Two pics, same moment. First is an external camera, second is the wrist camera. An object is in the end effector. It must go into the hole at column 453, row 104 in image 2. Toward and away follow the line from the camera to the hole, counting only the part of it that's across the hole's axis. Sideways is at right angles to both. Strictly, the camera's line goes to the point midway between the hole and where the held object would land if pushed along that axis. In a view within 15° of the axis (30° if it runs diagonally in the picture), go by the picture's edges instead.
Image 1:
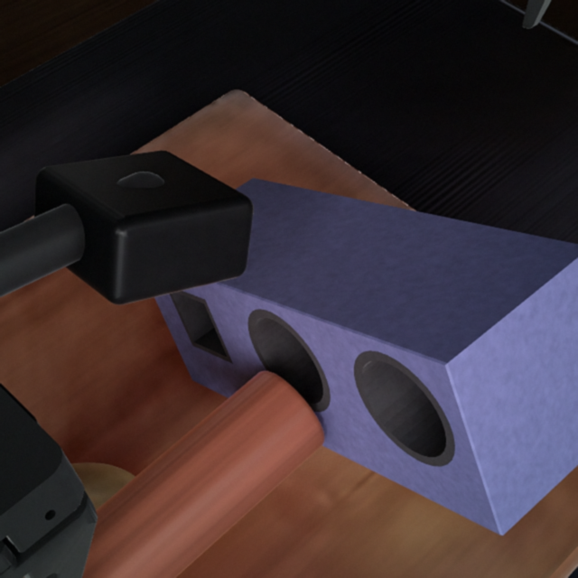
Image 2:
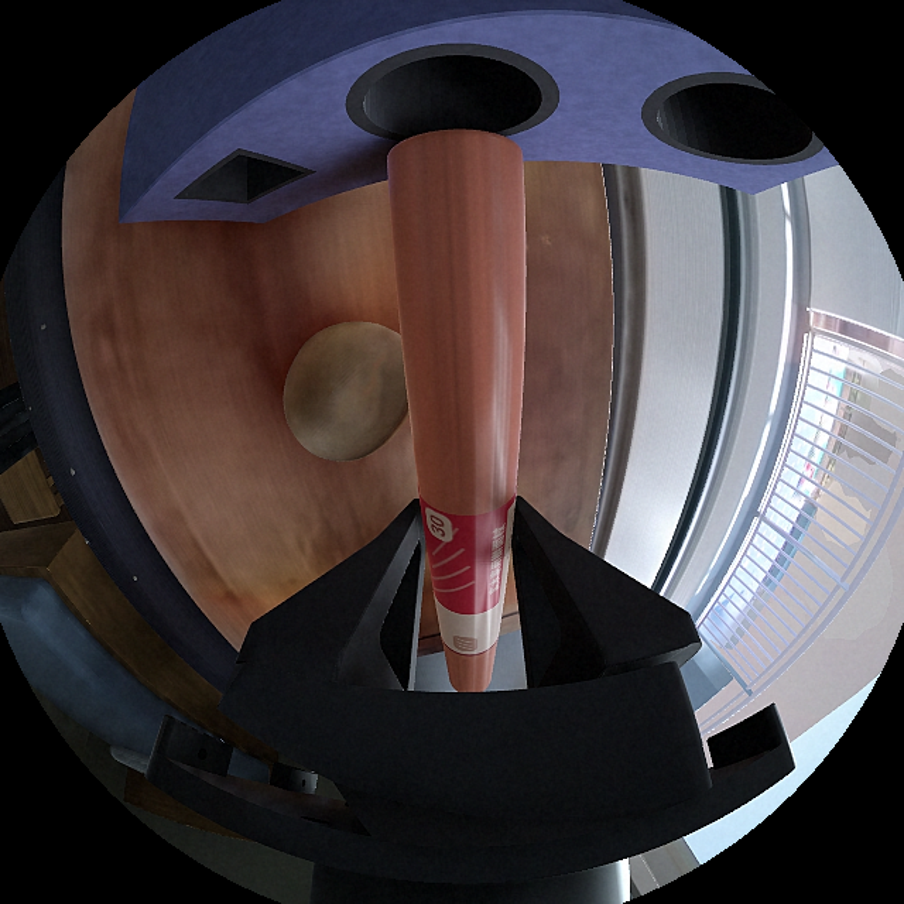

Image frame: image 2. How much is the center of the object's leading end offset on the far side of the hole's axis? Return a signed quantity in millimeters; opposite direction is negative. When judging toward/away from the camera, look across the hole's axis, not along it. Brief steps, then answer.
Image 2: leading end at [454, 149], hole at [453, 104]
Image 1: leading end at [293, 406], hole at [288, 361]
Let g be the gap along the axis, d the offset away from image 2's camera, and s the offset to the right in image 2
s ≈ -0.4 mm
In image 2 it looks 11.9 mm out along the axis: 0.84 g + 0.55 d = 11.9
In image 1 it looks 12.7 mm across the axis (down is positive): 0.68 d + 0.73 s = 12.7
Solving: g = 1.7 mm, d = 19.1 mm
So: +19.1
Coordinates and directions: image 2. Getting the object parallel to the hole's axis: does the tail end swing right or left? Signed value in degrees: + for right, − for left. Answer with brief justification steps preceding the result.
Leading end at [454, 149]
50 mm back along its center line: [463, 342]
If it were straight, that would be at [466, 347]
The difference has a component of 3.4 px left
At about 4.06 px/mm, that's 3.4 / 4.06 = 0.8 mm
Its tail end leans asin(0.8 / 50) = 1° that way, so its leading end points right
So: +1
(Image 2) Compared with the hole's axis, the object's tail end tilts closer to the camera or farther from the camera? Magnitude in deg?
farther, 6 degrees
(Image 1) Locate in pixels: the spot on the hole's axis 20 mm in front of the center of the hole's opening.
[239, 397]
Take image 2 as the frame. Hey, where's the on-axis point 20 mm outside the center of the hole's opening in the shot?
[459, 192]
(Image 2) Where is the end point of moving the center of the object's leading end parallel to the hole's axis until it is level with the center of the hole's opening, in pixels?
[454, 143]
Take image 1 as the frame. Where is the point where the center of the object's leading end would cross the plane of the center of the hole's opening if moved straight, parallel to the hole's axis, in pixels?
[297, 403]
